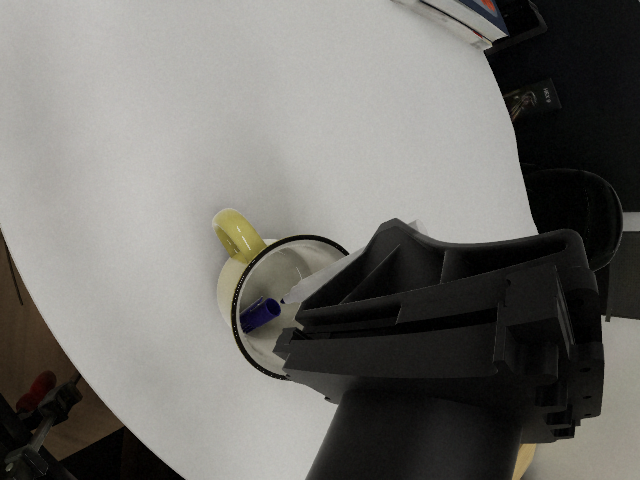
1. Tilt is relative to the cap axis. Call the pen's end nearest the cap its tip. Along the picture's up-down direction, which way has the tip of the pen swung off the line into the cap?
Upward
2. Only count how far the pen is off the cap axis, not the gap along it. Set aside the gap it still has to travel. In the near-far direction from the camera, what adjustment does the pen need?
Move it nearer the camera.
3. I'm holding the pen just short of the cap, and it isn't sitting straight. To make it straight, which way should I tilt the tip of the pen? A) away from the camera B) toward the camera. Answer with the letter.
B
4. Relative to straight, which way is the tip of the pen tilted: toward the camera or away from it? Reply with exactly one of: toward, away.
away
